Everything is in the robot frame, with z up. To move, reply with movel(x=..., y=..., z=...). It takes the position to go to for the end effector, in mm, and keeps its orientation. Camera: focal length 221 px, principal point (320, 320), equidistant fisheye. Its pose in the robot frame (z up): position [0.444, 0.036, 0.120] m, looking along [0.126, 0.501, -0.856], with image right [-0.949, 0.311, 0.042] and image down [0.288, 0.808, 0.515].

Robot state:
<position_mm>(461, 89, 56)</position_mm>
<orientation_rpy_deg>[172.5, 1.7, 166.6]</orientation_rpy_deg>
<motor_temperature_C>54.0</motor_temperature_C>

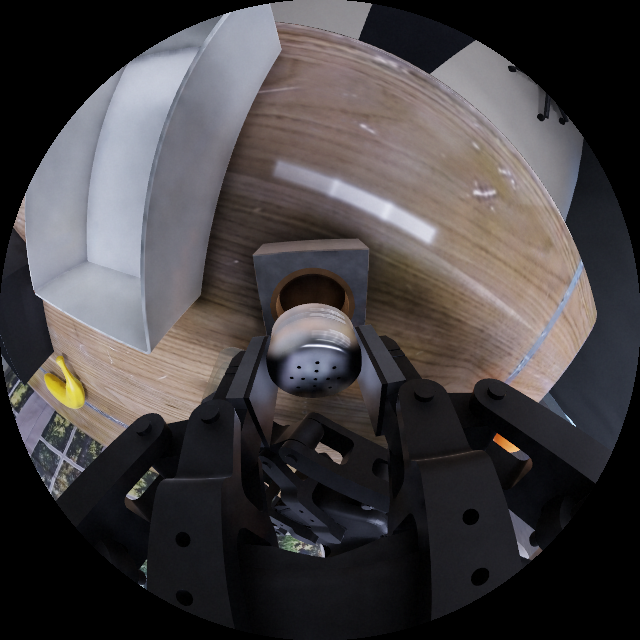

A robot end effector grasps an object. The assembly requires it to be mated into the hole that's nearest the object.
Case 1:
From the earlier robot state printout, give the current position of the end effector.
(461, 89, 56)

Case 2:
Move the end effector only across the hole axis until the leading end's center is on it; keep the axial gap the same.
movel(x=460, y=87, z=56)

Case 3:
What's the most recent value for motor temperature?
54.0 C
